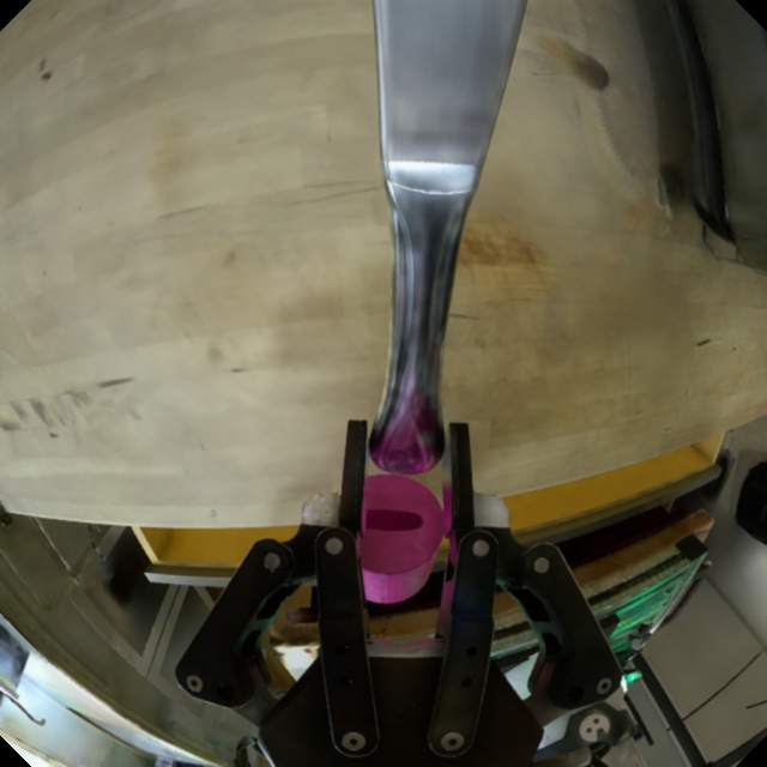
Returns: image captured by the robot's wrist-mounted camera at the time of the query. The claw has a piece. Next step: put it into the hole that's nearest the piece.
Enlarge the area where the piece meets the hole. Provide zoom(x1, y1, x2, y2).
zoom(180, 280, 550, 650)
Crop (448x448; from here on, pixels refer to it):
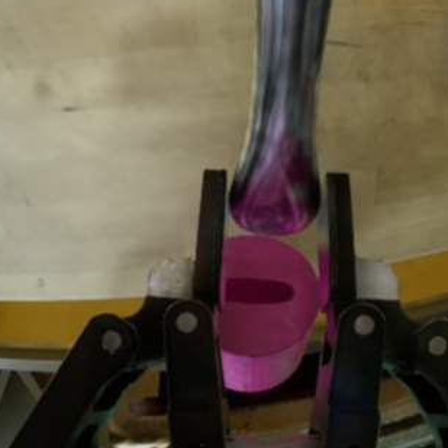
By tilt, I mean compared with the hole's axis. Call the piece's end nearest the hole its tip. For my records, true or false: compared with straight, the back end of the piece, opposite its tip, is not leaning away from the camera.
True
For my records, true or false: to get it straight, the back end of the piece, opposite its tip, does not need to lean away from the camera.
False
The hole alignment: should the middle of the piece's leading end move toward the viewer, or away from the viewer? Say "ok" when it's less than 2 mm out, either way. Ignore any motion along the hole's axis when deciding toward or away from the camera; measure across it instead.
toward
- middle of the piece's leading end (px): (271, 230)
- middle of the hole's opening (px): (251, 290)
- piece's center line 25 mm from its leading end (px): (274, 201)
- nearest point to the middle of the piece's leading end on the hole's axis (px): (252, 262)
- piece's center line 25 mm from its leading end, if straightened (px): (274, 184)
